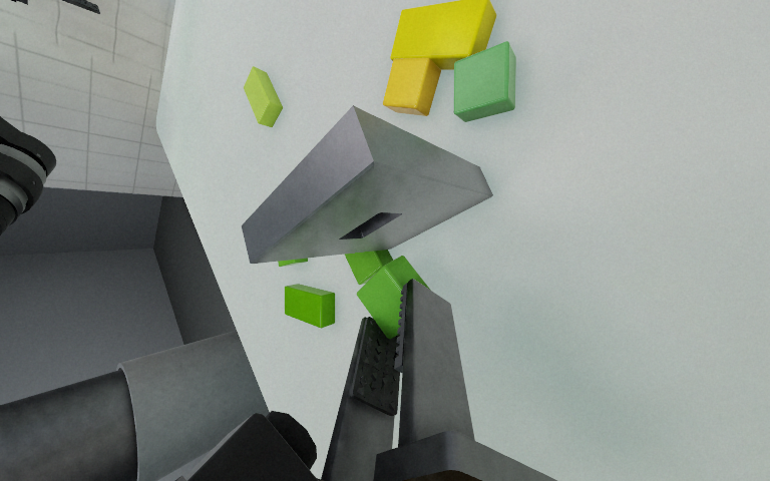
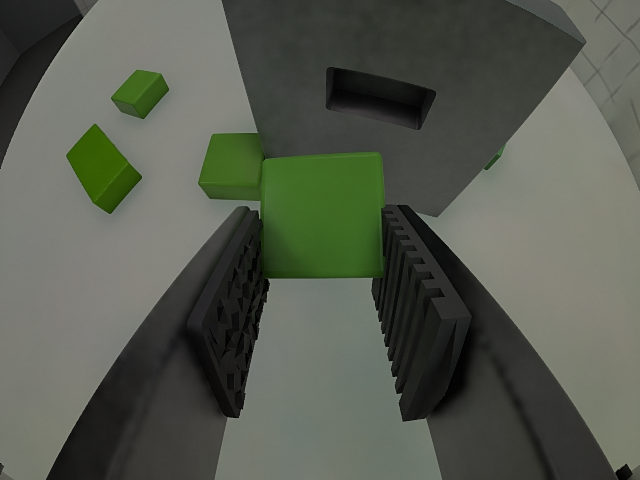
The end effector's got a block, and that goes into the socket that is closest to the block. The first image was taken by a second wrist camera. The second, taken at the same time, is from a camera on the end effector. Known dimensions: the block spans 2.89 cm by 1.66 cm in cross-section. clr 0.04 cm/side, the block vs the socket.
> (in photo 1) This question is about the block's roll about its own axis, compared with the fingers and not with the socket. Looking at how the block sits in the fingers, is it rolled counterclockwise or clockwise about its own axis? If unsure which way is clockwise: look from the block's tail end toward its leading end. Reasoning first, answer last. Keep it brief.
Across its leading end, its midline runs from (367, 280) to (388, 268)
Square in the fingers, that would run from (369, 279) to (387, 269)
So it's rolled about 8° counterclockwise
Answer: Counterclockwise

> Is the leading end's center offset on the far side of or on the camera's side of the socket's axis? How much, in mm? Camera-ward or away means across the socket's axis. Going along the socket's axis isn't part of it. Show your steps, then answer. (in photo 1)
Photo 1: leading end at (378, 274), socket at (370, 226)
Photo 2: leading end at (324, 165), socket at (377, 99)
Let g be the gap along the axis, d the offset away from photo 1's camera, and s the offset to the right in photo 1
s ≈ -3.6 mm
In photo 1 it looks 23.9 mm out along the axis: 0.96 g + 0.28 d = 23.9
In photo 2 it looks -10.2 mm across the axis (right is positive): -0.67 d + 0.75 s = -10.2
Solving: g = 21.6 mm, d = 11.2 mm
Answer: 11.2 mm to the far side

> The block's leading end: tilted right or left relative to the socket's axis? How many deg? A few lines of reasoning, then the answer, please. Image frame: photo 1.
Leading end at (378, 274)
10 mm back along its center line: (390, 290)
If it were straight, that would be at (385, 293)
The difference has a component of 6.2 px right
At about 2.01 px/mm, that's 6.2 / 2.01 = 3.1 mm
Its tail end leans asin(3.1 / 10) = 18° that way, so its leading end points left
Answer: 18° left

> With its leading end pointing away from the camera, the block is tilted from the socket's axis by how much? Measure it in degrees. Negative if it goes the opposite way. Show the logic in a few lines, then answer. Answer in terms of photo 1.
If it were straight, the block would be seen about 84° from end-on
It's seen about 83° from end-on
Its tail end leans 84 - 83 = 1° towards the camera, so its leading end points away from the camera
Answer: +1

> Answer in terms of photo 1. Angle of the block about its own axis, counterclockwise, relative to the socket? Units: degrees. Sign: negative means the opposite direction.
+7
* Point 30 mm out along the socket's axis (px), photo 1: (390, 286)
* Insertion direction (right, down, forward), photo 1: [-0.33, -0.92, 0.22]
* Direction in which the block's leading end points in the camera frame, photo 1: [-0.60, -0.77, 0.20]
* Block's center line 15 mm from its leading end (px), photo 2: (325, 221)
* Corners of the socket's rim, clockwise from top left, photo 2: (326, 66), (437, 91), (419, 131), (325, 109)
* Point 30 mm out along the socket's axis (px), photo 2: (359, 189)
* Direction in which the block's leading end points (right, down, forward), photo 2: [-0.01, -0.99, 0.11]
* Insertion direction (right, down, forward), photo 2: [0.24, -0.93, 0.29]
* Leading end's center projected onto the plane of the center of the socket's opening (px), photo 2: (341, 107)
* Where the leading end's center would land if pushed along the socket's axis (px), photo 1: (365, 234)

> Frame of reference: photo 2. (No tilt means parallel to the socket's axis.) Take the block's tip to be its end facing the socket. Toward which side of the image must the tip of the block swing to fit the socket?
Right

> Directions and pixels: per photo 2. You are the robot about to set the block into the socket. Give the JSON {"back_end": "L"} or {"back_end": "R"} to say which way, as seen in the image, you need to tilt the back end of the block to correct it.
{"back_end": "L"}

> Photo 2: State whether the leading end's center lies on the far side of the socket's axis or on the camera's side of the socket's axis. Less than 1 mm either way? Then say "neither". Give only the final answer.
Far side

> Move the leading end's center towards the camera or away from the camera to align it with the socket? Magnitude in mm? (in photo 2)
6.9 mm towards

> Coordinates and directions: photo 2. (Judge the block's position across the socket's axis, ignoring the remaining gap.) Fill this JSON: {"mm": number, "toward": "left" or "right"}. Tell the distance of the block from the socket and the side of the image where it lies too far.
{"mm": 9.7, "toward": "left"}

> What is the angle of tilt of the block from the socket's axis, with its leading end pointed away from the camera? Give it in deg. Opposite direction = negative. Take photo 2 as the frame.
-10
